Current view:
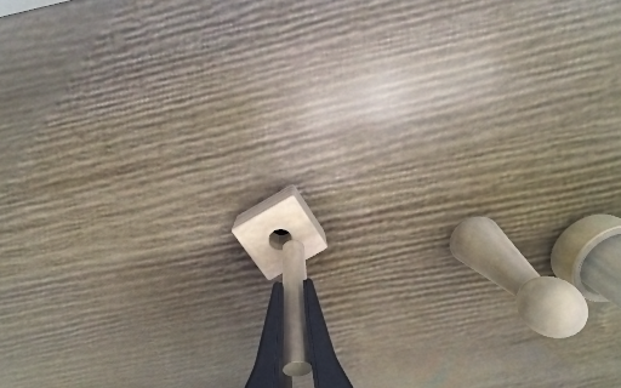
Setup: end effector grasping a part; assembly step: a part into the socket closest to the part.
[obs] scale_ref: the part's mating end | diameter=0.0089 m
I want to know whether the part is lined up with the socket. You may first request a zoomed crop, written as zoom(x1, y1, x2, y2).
zoom(210, 200, 340, 330)
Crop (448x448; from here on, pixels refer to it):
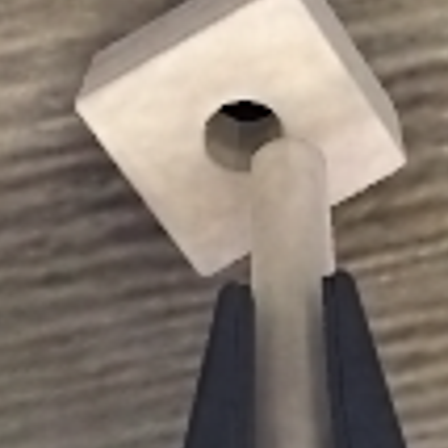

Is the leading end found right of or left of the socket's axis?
right

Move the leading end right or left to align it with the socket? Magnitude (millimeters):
left, 5 mm

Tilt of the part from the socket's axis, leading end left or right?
left

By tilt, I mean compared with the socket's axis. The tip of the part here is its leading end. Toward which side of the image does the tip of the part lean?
Left

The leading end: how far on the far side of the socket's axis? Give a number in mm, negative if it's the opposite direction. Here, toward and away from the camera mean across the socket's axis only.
0

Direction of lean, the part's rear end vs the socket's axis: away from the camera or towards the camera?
away

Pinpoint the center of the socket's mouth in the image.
[244, 139]

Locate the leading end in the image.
[288, 161]

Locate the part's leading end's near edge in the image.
[290, 134]

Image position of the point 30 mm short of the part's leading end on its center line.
[299, 388]

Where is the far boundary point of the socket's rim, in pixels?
[243, 175]

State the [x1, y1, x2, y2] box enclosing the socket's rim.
[203, 102, 284, 175]

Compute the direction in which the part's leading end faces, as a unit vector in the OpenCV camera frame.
[-0.07, -0.60, 0.79]

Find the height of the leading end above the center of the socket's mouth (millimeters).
5 mm

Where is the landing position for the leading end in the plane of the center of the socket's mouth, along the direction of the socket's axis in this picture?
[288, 141]

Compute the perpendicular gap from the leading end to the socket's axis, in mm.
5 mm
